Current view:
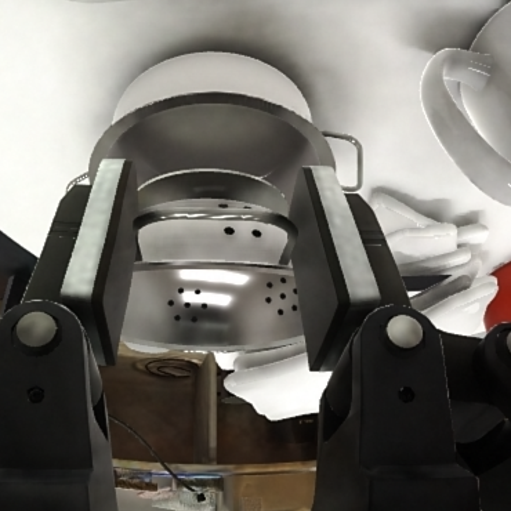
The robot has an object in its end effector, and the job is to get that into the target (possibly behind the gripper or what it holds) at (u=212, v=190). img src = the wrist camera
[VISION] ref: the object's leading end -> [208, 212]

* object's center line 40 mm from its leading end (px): [206, 320]
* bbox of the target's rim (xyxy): [100, 104, 323, 249]
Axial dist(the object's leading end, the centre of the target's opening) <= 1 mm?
no
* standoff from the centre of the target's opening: 18.7 mm
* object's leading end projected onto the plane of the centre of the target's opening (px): [209, 173]
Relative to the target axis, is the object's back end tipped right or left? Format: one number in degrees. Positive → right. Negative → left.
0
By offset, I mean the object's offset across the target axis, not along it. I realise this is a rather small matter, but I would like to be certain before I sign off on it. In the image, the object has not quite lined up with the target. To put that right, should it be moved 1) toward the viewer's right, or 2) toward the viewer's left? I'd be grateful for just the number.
1
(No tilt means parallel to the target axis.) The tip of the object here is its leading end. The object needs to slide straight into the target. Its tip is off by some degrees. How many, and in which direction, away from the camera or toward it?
8 degrees, toward the camera.
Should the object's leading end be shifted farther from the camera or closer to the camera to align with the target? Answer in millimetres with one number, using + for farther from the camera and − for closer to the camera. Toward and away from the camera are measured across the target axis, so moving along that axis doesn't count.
10.5
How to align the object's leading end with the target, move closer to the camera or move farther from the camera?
farther
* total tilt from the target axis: 8°
